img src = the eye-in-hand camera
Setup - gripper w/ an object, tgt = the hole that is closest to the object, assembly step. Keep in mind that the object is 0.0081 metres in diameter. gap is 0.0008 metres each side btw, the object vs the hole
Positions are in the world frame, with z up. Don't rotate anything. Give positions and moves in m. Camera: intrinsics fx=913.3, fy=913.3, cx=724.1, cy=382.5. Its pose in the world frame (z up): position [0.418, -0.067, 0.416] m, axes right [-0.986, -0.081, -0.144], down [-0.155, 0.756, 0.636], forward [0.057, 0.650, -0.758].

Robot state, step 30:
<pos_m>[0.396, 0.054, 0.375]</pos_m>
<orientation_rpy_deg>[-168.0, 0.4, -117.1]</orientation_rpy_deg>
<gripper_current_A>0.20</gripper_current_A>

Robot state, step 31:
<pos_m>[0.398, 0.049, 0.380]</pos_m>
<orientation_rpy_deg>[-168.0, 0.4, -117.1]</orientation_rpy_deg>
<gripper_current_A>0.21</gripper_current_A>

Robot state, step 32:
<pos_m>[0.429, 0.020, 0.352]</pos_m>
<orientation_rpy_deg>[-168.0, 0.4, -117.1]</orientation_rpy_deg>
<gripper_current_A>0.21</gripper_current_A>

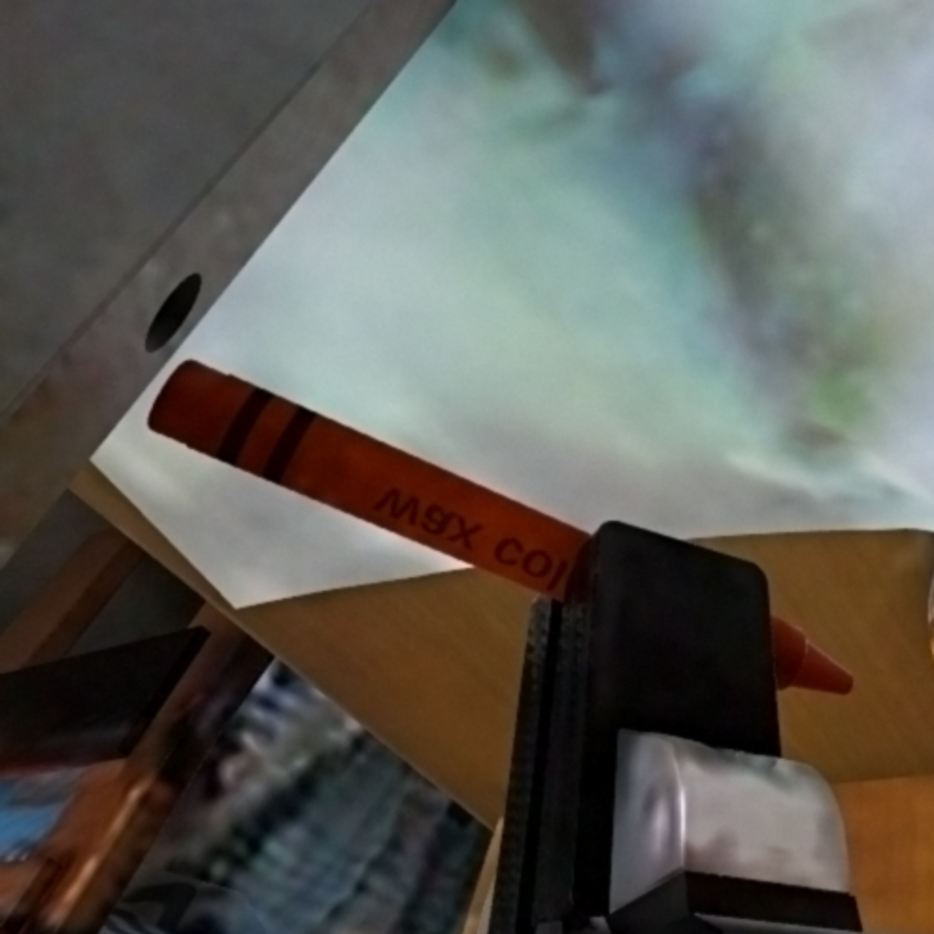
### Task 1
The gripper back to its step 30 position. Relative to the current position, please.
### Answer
[-0.033, 0.034, 0.023]

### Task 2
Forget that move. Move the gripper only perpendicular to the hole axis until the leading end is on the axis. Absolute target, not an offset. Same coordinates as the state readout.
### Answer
[0.429, 0.021, 0.342]
